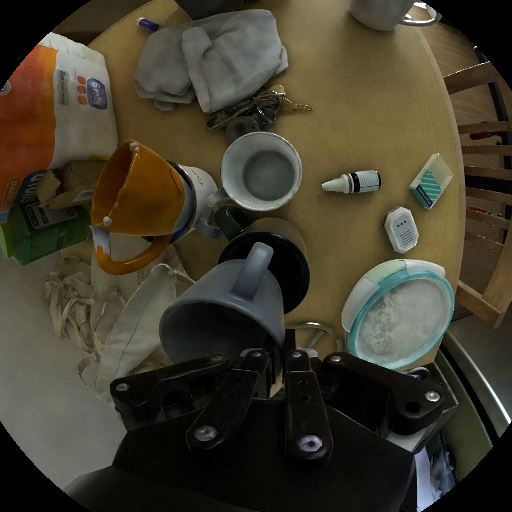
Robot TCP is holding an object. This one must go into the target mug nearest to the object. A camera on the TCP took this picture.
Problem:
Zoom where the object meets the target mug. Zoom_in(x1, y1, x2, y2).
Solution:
zoom_in(160, 210, 390, 440)
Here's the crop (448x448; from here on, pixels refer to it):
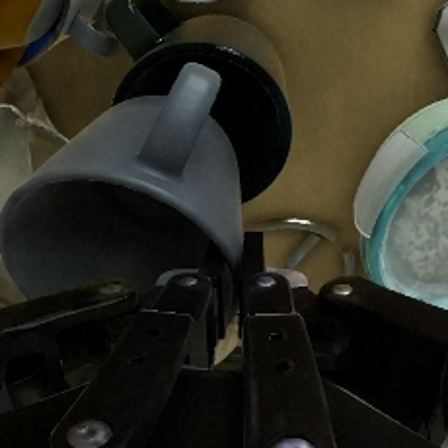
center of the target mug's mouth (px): (197,136)
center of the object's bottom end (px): (161,163)
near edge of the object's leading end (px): (186,100)
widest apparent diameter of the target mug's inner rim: 167 px
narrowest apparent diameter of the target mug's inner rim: 151 px
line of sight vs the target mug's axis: 26.4°
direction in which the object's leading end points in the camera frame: [0.15, -0.33, 0.93]
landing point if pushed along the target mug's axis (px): (164,156)
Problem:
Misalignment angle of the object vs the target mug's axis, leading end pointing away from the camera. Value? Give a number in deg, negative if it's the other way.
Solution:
-0.4
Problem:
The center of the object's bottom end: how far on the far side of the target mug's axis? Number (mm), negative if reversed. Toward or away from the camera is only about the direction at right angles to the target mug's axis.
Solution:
+18.4
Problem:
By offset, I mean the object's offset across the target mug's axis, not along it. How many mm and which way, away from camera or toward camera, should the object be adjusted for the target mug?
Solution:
18.4 mm toward the camera.
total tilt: 1.0°
